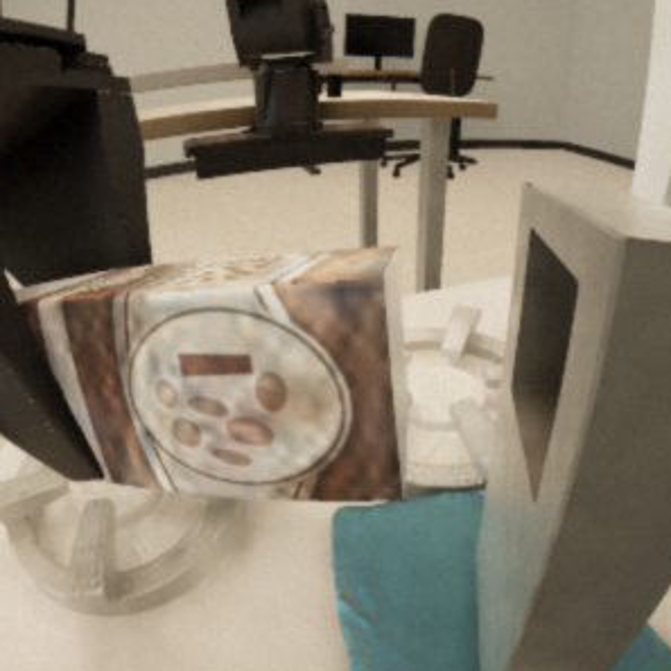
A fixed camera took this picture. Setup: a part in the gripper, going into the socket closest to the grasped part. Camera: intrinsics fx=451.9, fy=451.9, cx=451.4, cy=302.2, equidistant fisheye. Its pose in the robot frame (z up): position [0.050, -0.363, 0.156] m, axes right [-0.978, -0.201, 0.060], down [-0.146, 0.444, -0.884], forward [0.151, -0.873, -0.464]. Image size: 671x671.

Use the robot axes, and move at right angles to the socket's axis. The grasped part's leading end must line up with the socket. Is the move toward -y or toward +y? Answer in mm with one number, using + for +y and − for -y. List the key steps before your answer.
Move toward the bottom of the picture ≈ -2.5 mm, along [-0.11, 0.55, -0.83]
Move further from the camera ≈ -4.1 mm, along [0.15, -0.81, -0.56]
y: -2.5 × 0.55 + -4.1 × -0.81 = 1.9 mm
So: +1.9
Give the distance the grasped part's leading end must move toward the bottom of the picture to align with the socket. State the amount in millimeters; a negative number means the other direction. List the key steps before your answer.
Leading end at (399, 358), socket at (535, 352)
Gap along the axis ≈ 24.2 mm
Pushed straight in, it lands at (529, 365)
Its miss has a component of 13.7 px toward the bottom of the picture
Scale that way ≈ 5.48 px/mm
Offset = 13.7 / 5.48 = 2.5 mm
So: -2.5
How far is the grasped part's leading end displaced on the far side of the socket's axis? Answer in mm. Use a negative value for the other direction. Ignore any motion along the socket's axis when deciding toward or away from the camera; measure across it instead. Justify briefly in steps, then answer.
Leading end at (399, 358), socket at (535, 352)
Gap along the axis ≈ 24.2 mm
Pushed straight in, it lands at (529, 365)
Its miss has a component of 4.4 px further from the camera
Scale that way ≈ 1.08 px/mm
Offset = 4.4 / 1.08 = 4.1 mm
So: +4.1
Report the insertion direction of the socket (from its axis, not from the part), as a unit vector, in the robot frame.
[-0.98, -0.19, 0.00]
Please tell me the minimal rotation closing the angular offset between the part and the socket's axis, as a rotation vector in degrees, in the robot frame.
[1, -4, -5]
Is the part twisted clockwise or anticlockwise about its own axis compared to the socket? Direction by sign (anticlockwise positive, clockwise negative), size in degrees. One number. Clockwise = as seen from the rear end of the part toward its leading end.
+7
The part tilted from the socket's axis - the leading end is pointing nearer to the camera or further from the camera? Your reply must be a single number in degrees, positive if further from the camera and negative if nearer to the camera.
+2
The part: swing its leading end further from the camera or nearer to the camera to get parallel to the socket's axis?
nearer
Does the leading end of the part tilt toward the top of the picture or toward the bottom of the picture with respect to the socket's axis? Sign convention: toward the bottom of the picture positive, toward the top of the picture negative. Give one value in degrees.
-6
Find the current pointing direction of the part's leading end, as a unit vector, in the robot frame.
[-0.96, -0.27, 0.08]
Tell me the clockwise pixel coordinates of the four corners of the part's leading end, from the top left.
(398, 245), (408, 404), (404, 504), (383, 275)
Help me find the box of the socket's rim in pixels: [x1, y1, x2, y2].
[510, 225, 579, 507]
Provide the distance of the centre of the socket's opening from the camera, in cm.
8.1 cm
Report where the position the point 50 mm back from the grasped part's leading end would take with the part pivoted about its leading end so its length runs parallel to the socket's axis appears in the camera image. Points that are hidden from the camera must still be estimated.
(167, 337)
